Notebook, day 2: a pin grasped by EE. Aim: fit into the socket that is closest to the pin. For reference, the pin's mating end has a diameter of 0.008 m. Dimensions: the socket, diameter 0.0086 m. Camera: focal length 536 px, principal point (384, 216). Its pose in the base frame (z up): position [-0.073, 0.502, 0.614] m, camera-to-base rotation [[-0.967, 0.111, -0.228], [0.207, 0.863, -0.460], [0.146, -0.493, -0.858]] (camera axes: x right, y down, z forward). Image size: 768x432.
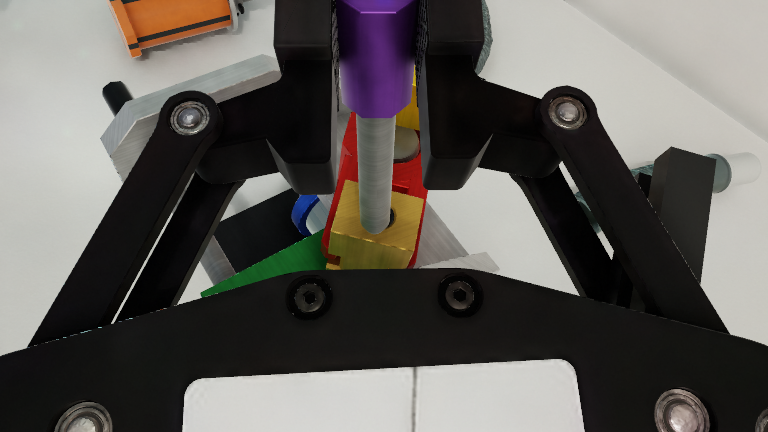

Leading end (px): (374, 226)
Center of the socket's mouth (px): (378, 214)
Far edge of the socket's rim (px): (382, 202)
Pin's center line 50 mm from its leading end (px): (376, 101)
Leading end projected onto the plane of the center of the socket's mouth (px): (373, 232)
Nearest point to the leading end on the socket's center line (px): (380, 208)
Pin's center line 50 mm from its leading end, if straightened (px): (408, 104)
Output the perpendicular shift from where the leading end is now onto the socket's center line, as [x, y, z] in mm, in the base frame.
[-2.9, -5.5, 0.0]
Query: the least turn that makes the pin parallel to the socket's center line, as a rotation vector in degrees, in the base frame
[-2, -7, 0]
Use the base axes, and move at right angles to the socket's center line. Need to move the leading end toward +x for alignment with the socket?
No
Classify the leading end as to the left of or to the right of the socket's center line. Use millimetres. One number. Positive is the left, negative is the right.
0.2
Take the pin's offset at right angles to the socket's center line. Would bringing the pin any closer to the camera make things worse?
Yes
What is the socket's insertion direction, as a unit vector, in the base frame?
[0.00, 0.00, -1.00]
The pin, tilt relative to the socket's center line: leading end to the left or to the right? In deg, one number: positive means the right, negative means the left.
7
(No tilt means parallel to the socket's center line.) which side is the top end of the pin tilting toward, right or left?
left
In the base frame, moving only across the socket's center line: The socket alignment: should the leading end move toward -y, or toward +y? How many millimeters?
-y, 5.5 mm
